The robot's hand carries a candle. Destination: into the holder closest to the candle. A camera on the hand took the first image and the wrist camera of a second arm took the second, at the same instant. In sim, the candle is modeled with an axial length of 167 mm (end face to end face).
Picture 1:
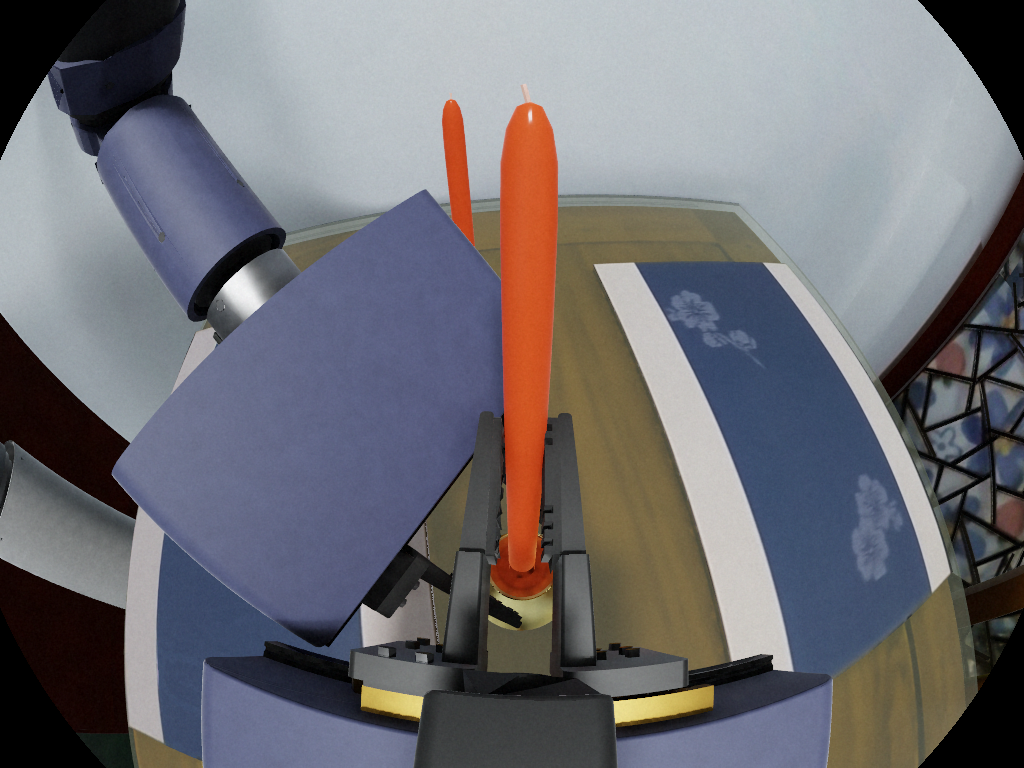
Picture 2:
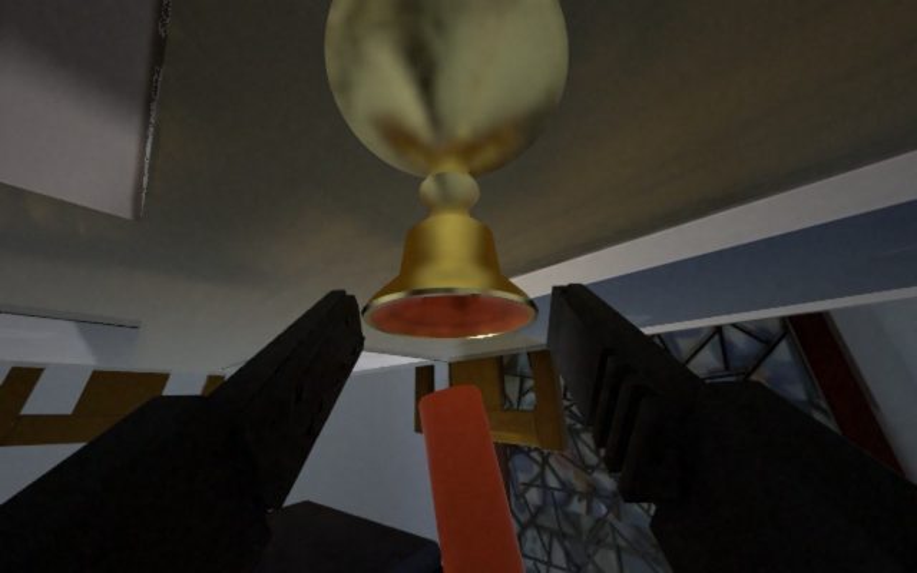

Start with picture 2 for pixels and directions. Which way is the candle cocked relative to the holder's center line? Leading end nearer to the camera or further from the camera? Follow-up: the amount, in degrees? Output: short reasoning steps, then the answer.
If it were straight, the candle would be seen about 88° from end-on
It's seen about 81° from end-on
Its back end leans 88 - 81 = 7° nearer to the camera, so its leading end points further from the camera
Final answer: Further, 7 deg
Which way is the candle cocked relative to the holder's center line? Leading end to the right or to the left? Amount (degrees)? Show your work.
Leading end at (448, 393)
20 mm back along its center line: (475, 526)
If it were straight, that would be at (449, 525)
The difference has a component of 25.2 px to the right
At about 6.34 px/mm, that's 25.2 / 6.34 = 4.0 mm
Its back end leans asin(4.0 / 20) = 12° that way, so its leading end points to the left
Final answer: Left, 12 deg
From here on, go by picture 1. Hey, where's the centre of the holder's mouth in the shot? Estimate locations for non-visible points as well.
(522, 564)
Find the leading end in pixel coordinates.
(522, 561)
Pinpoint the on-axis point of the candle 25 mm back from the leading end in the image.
(522, 536)
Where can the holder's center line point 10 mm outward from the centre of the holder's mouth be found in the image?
(522, 561)
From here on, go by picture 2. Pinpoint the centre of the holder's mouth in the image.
(450, 322)
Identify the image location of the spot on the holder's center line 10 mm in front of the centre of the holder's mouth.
(451, 373)
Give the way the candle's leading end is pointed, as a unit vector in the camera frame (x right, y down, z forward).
[-0.22, -0.85, 0.48]
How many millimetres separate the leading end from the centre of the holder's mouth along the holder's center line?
13.5 mm
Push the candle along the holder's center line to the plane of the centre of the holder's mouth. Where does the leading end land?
(448, 322)
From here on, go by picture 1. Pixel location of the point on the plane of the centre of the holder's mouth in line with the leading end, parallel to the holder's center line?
(521, 565)
